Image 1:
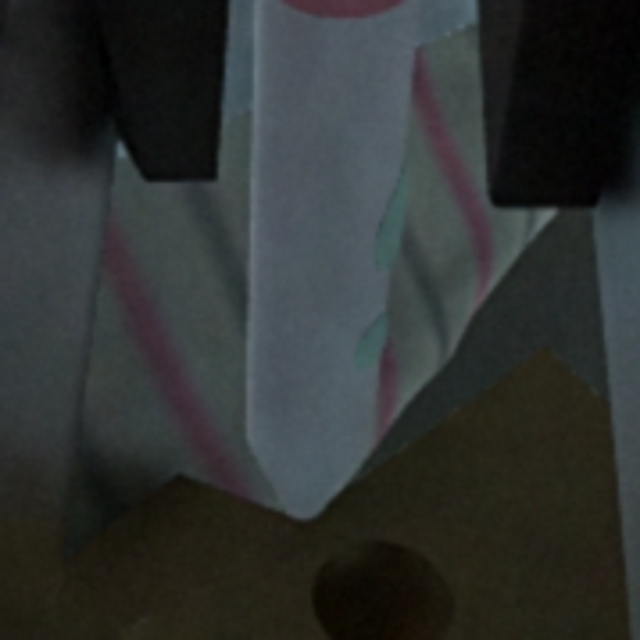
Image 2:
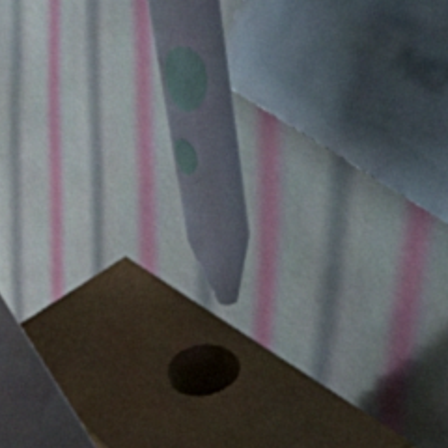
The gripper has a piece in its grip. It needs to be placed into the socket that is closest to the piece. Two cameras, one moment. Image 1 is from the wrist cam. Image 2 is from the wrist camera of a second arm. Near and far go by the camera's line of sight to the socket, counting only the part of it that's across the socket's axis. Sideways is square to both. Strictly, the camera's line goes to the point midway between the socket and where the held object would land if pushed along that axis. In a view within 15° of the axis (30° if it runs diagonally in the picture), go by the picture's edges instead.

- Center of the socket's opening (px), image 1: (384, 601)
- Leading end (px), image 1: (303, 503)
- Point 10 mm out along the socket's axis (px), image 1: (414, 552)
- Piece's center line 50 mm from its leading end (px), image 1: (331, 102)
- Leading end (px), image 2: (227, 300)
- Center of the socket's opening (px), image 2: (202, 369)
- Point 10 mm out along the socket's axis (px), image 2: (191, 326)
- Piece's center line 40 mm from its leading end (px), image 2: (193, 66)
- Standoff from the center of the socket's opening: 7.5 mm
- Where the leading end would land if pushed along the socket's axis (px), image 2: (235, 332)
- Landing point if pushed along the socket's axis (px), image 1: (285, 541)

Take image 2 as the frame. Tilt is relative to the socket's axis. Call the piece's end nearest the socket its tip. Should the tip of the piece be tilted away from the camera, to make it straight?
Yes

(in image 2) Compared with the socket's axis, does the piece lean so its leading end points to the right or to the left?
Left

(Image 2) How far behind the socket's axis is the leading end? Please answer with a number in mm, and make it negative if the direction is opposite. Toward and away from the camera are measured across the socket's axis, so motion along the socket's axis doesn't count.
+7.0

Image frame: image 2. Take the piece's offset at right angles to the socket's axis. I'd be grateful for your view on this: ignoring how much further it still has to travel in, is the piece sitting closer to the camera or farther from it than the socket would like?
farther
